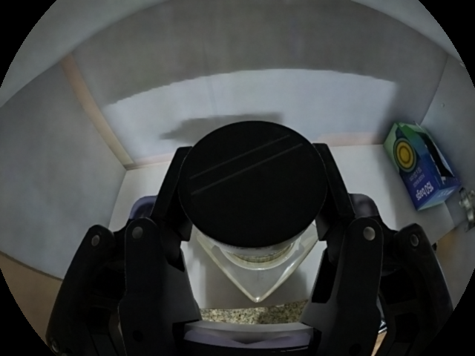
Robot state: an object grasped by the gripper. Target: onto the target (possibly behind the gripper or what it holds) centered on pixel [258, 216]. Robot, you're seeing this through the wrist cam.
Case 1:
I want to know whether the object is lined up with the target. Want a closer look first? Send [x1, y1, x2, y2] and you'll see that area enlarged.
[150, 120, 320, 290]
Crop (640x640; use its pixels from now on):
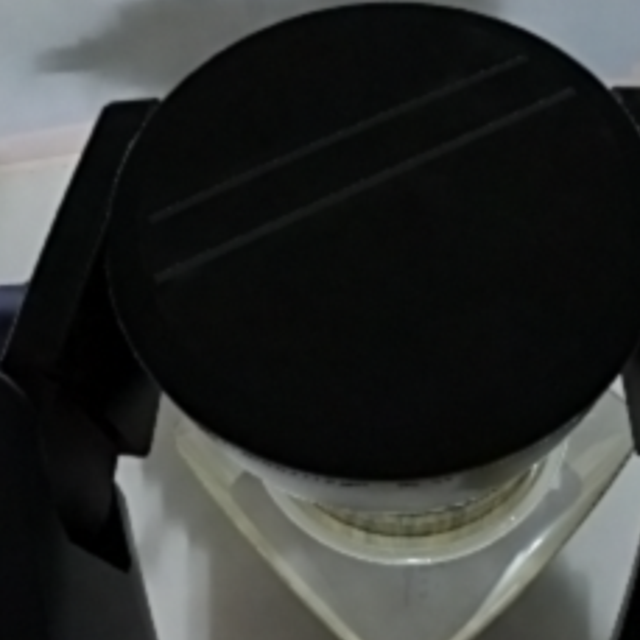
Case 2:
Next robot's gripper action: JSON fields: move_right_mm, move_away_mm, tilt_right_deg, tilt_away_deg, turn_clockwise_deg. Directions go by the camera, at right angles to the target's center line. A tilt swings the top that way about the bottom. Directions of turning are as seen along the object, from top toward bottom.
{"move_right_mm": 2.3, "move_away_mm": -0.1, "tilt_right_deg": 0, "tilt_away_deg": 3, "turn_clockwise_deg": 0}
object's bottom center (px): (388, 278)
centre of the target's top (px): (408, 361)
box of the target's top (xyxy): [246, 227, 572, 525]
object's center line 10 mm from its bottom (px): (386, 231)
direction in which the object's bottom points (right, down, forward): [0.10, 0.55, 0.83]
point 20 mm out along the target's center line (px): (408, 293)
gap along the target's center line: 23.6 mm
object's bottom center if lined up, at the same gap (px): (408, 277)
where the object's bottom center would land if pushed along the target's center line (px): (393, 361)
